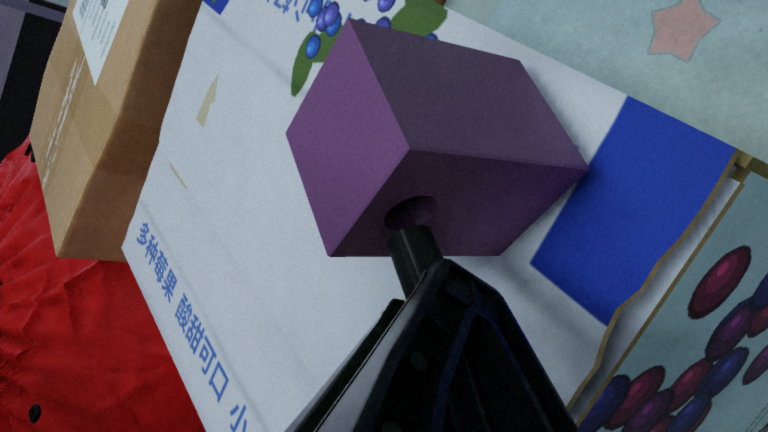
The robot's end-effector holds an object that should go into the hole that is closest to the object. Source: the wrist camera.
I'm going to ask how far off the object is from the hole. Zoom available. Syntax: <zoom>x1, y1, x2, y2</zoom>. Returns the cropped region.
<zoom>330, 180, 450, 300</zoom>
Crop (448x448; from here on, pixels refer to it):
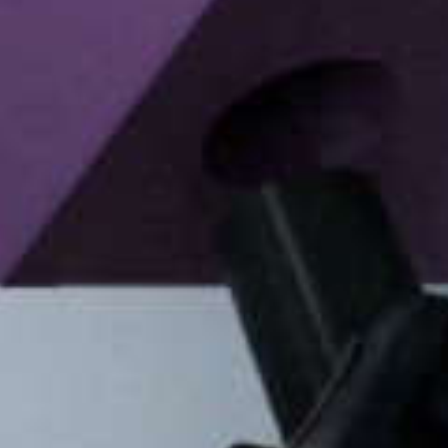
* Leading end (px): (295,217)
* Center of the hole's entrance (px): (302,125)
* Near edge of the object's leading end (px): (278,179)
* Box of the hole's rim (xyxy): [201, 58, 401, 189]
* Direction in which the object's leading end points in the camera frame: [-0.31, -0.80, 0.51]
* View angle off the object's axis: 62 deg
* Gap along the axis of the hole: 4.0 mm
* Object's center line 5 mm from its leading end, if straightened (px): (330,298)
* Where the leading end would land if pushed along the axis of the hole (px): (269,156)
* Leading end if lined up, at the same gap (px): (329,187)
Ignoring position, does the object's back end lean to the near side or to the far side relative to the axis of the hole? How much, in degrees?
0 deg
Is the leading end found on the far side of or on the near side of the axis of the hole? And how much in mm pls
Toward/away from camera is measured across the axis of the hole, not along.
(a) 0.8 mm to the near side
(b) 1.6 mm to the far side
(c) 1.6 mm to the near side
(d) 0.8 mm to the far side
b
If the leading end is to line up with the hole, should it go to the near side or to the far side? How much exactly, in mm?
Near side, 1.6 mm
